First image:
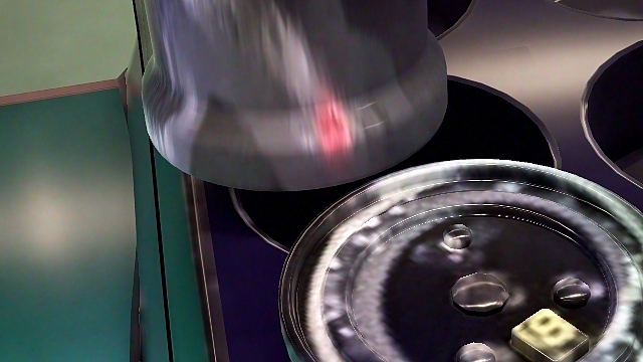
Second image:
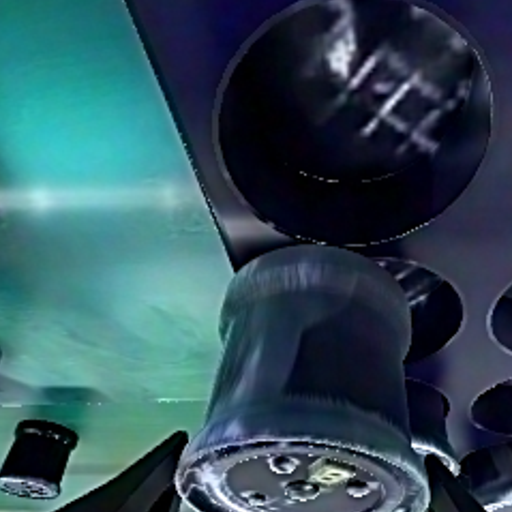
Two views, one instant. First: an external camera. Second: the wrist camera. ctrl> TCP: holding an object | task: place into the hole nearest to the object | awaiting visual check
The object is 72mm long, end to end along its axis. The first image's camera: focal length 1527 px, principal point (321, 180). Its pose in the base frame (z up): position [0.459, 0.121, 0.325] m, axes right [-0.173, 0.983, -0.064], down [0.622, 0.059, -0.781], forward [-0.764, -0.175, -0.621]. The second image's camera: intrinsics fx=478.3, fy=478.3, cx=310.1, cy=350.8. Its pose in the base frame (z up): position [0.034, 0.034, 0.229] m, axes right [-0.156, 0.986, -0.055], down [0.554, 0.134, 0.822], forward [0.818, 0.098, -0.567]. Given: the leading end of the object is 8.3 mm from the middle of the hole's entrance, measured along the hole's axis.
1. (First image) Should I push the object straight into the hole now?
No. Swing the object's rear end 5° to the near side, pivoting on its leading end. Shift the object 21.5 mm right and 12.4 mm to the near side. Then push it straight in.
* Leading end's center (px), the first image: (297, 110)
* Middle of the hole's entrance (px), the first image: (393, 164)
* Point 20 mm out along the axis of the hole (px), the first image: (390, 93)
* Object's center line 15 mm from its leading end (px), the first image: (291, 54)
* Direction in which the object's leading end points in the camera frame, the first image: [0.07, 0.83, 0.55]
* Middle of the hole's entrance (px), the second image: (370, 322)
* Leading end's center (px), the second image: (315, 318)
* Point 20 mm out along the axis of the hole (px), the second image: (371, 362)
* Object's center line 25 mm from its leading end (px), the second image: (311, 369)
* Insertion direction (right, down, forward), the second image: [0.06, -0.82, 0.57]
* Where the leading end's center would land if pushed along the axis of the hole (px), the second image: (316, 301)
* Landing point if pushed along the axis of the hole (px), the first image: (299, 138)
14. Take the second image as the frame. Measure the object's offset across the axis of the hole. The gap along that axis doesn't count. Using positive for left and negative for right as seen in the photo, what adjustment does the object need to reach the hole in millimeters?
-21.5 mm
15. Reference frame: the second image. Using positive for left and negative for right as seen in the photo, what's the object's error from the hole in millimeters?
+21.5 mm
